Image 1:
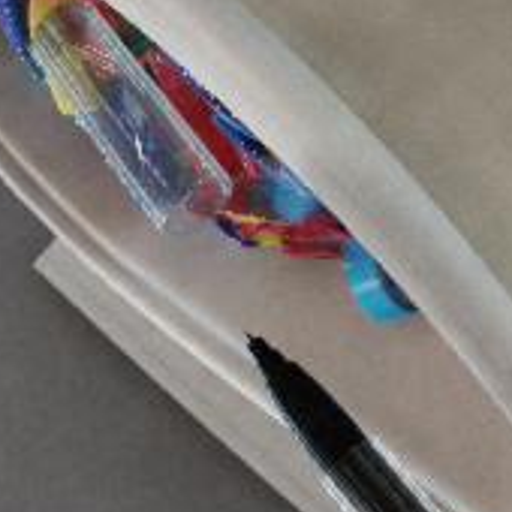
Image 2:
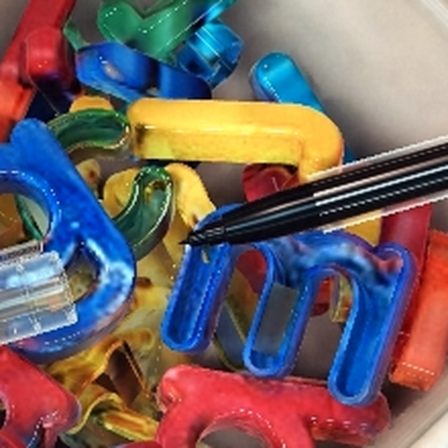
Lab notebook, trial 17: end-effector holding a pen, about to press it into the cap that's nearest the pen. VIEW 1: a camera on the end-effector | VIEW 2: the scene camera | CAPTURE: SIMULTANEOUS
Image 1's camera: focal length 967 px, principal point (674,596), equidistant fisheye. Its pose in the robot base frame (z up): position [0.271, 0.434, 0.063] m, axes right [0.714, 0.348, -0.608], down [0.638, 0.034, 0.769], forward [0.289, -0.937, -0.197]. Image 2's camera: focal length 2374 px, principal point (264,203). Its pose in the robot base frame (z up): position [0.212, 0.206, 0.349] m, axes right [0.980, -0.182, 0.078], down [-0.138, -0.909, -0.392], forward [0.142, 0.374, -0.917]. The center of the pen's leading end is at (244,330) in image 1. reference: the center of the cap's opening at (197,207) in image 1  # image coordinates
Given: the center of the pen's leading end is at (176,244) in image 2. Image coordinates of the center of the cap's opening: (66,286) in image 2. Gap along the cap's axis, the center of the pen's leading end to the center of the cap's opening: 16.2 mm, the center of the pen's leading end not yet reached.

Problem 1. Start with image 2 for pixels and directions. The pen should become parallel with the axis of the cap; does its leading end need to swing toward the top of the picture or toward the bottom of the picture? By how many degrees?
0 degrees

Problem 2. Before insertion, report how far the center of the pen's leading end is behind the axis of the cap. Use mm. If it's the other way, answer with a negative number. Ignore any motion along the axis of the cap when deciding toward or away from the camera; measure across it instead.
-4

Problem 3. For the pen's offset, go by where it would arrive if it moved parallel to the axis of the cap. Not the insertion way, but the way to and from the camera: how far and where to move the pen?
4 mm farther from the camera

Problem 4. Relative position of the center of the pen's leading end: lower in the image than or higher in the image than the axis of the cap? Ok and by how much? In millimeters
1 mm higher

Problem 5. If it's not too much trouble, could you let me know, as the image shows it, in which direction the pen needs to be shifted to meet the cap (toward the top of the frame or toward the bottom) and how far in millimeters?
Toward the bottom of the frame, 1 mm
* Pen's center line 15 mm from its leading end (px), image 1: (322,427)
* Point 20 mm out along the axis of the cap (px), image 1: (293,329)
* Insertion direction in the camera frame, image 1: [-0.63, -0.76, -0.16]
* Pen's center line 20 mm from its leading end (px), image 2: (317,203)
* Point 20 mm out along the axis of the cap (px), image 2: (205,244)
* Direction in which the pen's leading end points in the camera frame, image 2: [-0.96, 0.28, -0.03]
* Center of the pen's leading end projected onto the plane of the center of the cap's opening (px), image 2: (61,278)
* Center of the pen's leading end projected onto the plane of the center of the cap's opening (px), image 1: (168,231)

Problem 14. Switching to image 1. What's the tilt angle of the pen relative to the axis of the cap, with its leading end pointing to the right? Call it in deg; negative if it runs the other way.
-1
